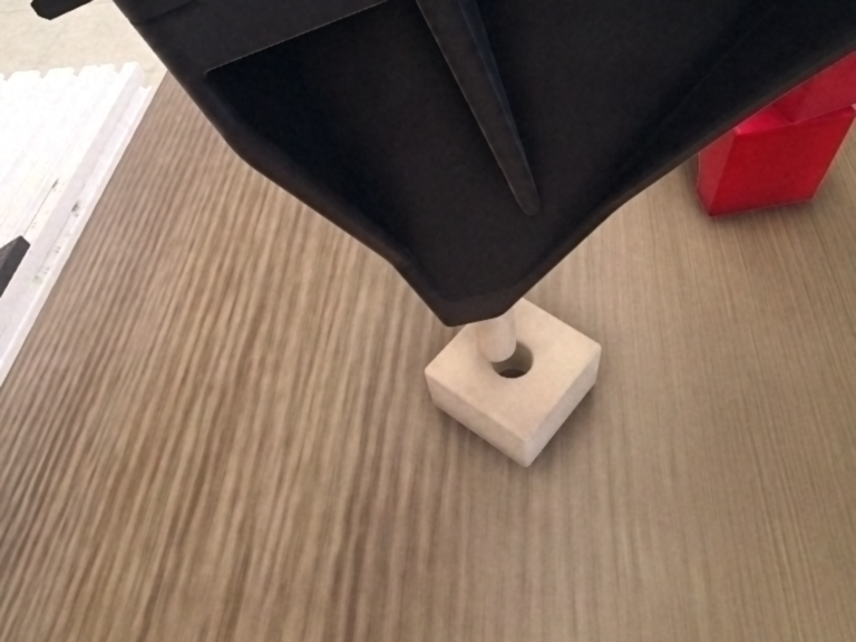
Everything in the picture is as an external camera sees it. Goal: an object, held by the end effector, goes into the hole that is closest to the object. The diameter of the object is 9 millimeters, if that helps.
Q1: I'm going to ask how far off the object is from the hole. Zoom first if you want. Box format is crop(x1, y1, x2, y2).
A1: crop(420, 280, 550, 410)
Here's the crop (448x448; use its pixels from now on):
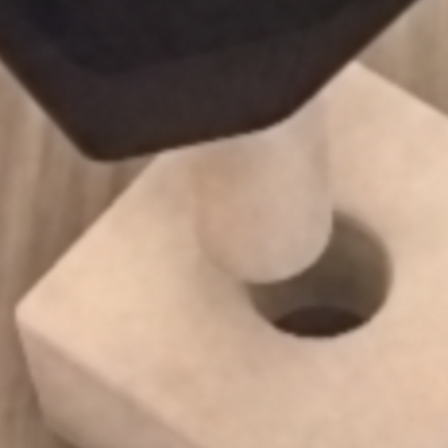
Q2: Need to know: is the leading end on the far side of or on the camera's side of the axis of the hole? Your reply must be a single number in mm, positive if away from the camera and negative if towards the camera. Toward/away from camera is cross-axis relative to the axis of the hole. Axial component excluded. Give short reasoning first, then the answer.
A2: Leading end at (262, 226), hole at (316, 270)
Gap along the axis ≈ 1.7 mm
Pushed straight in, it lands at (263, 239)
Its miss has a component of 33.9 px away from the camera
Scale that way ≈ 12.99 px/mm
Offset = 33.9 / 12.99 = 2.6 mm
Final answer: 2.6
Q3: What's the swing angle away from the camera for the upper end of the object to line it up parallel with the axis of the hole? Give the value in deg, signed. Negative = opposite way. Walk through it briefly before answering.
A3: If it were straight, the object would be seen about 32° from end-on
It's seen about 32° from end-on
Its upper end leans 32 - 32 = 0°
Final answer: 0
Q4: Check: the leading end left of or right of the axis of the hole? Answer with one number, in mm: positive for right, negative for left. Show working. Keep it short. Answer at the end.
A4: Leading end at (262, 226), hole at (316, 270)
Gap along the axis ≈ 1.7 mm
Pushed straight in, it lands at (263, 239)
Its miss has a component of 51.0 px left
Scale that way ≈ 15.34 px/mm
Offset = 51.0 / 15.34 = 3.3 mm
Final answer: -3.3
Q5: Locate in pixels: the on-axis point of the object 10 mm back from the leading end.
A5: (256, 140)
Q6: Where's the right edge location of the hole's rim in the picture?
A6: (391, 266)
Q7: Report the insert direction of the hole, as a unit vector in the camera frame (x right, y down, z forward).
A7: [0.14, 0.56, 0.82]
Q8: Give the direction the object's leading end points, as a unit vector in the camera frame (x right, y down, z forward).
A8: [0.13, 0.56, 0.82]
